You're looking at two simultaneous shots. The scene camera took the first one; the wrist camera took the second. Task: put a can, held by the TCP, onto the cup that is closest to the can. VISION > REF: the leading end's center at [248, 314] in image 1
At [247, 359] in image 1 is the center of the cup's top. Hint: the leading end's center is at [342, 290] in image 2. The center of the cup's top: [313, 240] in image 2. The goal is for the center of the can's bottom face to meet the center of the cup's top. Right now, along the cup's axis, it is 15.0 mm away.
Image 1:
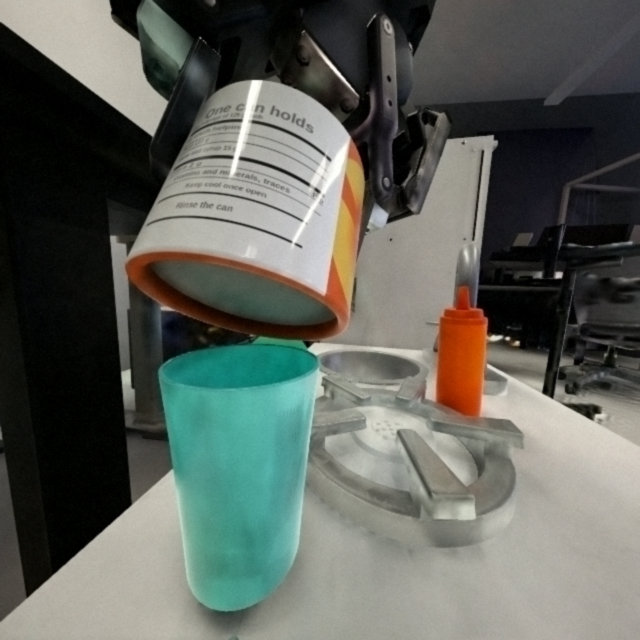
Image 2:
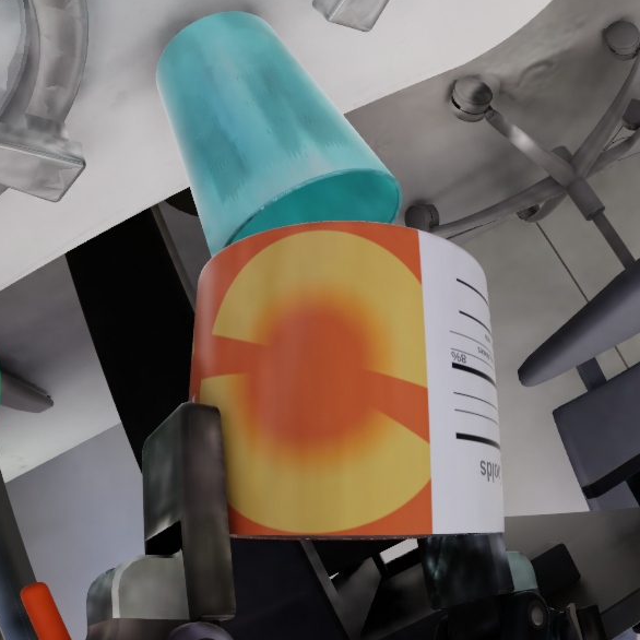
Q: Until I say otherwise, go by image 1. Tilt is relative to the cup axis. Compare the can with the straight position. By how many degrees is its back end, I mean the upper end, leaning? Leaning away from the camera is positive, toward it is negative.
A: +21.7°
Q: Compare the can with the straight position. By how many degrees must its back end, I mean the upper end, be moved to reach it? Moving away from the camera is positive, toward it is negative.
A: -21.7°
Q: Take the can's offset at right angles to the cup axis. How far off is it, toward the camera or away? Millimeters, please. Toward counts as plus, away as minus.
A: +1 mm
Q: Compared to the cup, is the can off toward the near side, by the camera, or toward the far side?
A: Toward the near side, 1 mm.
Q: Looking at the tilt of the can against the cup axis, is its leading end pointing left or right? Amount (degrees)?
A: Left, 13.9 degrees
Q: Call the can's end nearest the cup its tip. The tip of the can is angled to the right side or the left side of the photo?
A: It is angled to the left side.
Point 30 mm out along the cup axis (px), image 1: [247, 267]
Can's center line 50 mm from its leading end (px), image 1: [280, 197]
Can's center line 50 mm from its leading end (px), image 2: [343, 514]
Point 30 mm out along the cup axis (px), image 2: [370, 347]
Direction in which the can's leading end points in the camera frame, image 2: [0.00, -0.94, 0.35]
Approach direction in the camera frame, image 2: [-0.43, -0.84, 0.34]
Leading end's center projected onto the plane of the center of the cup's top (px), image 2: [314, 238]
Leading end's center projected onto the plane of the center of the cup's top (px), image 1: [248, 359]
